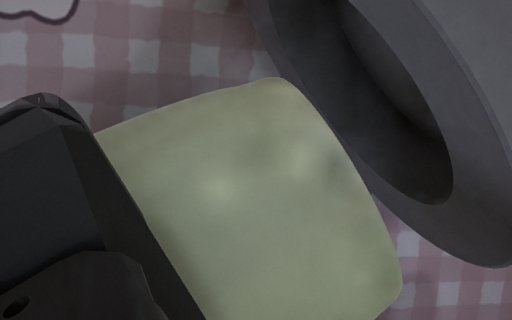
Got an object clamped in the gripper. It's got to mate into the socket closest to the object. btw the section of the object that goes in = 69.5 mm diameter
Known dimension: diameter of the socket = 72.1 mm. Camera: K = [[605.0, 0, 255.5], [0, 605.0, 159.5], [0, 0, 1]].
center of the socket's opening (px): [351, 91]
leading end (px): [335, 183]
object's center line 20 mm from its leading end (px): [264, 223]
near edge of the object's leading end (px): [362, 173]
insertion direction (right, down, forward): [0.80, -0.58, 0.12]
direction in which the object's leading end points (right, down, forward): [0.87, -0.48, 0.09]
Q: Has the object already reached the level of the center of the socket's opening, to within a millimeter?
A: no
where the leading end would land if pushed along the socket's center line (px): [393, 140]
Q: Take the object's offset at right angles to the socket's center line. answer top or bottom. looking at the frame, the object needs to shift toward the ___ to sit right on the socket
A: top
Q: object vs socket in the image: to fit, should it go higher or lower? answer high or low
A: high
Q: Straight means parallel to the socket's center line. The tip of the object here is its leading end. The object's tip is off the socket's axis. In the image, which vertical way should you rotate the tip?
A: Up
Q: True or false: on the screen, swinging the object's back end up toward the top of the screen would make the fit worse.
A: True
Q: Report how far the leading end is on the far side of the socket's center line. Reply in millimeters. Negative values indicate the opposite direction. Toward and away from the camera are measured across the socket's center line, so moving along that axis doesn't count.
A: -3
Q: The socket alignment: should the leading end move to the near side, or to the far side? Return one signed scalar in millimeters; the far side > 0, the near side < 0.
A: +3
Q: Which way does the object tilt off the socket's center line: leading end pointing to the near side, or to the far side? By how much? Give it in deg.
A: near side, 1 degree
